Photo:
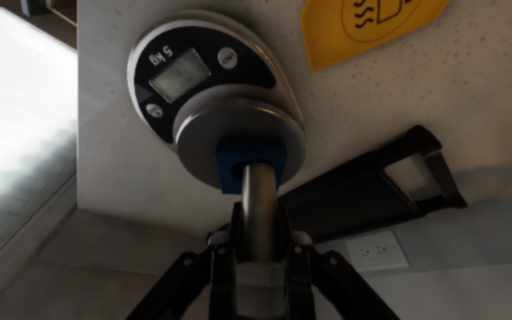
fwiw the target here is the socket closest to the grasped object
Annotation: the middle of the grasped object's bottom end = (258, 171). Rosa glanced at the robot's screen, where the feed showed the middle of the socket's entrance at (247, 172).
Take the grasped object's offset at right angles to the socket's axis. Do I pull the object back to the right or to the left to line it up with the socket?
left
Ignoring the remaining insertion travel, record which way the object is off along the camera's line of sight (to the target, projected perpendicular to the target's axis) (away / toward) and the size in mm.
Toward, 4.5 mm
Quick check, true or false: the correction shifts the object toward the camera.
False
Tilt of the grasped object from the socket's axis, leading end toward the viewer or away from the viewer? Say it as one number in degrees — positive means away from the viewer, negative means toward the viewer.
-2
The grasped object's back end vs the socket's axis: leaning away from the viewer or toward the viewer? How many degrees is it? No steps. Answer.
away, 2 degrees
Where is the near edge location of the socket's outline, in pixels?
(246, 161)
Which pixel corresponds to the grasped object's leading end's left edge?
(242, 170)
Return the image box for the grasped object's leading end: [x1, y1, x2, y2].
[242, 161, 274, 180]
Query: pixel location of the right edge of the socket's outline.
(263, 172)
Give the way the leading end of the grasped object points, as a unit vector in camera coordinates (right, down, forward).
[0.00, -0.76, 0.65]
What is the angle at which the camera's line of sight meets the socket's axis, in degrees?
52 degrees
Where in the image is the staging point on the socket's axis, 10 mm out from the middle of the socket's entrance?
(246, 180)
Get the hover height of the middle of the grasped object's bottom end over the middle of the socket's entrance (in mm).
1.5 mm
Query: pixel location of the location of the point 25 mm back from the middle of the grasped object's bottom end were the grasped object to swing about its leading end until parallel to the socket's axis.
(258, 192)
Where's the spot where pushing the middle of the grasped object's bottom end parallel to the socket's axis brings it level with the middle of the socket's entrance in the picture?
(258, 170)
